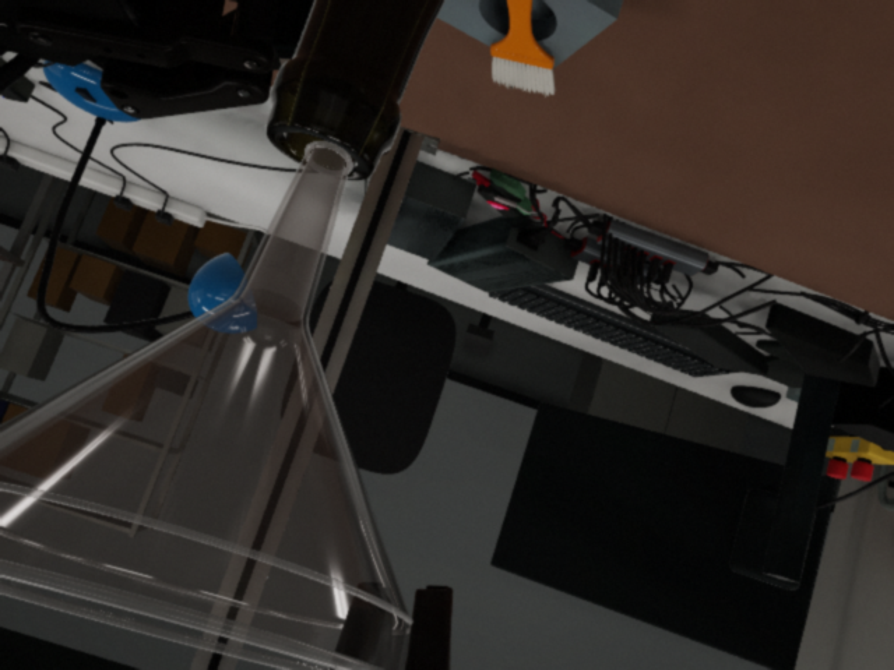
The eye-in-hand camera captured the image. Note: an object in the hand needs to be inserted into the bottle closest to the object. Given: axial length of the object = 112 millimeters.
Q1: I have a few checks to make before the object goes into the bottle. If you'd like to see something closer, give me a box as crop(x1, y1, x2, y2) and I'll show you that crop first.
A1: crop(210, 30, 490, 310)
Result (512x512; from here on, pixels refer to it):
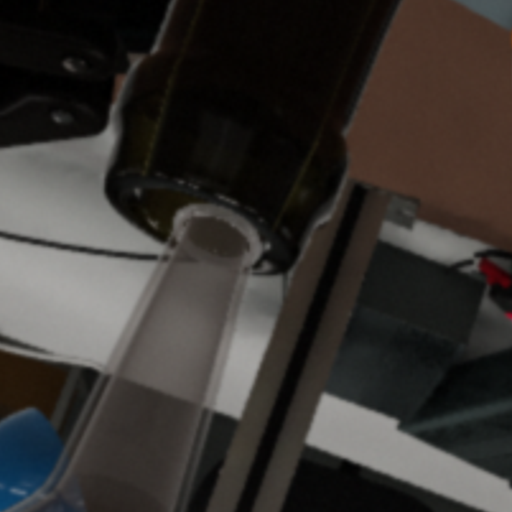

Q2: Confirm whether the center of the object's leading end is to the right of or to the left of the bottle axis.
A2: right

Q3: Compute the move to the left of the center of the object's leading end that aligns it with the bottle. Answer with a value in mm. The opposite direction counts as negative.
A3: 2.5

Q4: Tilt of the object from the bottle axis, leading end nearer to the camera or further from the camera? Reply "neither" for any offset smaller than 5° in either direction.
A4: further

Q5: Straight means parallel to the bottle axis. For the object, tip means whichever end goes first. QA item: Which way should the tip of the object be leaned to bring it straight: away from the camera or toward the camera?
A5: The tip should be leaned 16° toward the camera.

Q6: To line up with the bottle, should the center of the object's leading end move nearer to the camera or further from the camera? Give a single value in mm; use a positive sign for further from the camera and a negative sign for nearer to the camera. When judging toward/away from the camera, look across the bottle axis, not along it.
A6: 7.7
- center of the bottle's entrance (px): (200, 227)
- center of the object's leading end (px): (218, 232)
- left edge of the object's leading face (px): (174, 213)
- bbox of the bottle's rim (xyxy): [131, 188, 269, 262]
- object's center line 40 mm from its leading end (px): (121, 485)
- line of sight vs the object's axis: 54°
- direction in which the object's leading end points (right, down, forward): [0.23, -0.87, 0.44]
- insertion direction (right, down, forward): [0.31, -0.93, 0.19]
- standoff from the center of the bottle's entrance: 2.4 mm
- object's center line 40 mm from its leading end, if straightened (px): (113, 509)
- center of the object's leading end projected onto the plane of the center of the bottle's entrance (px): (224, 216)
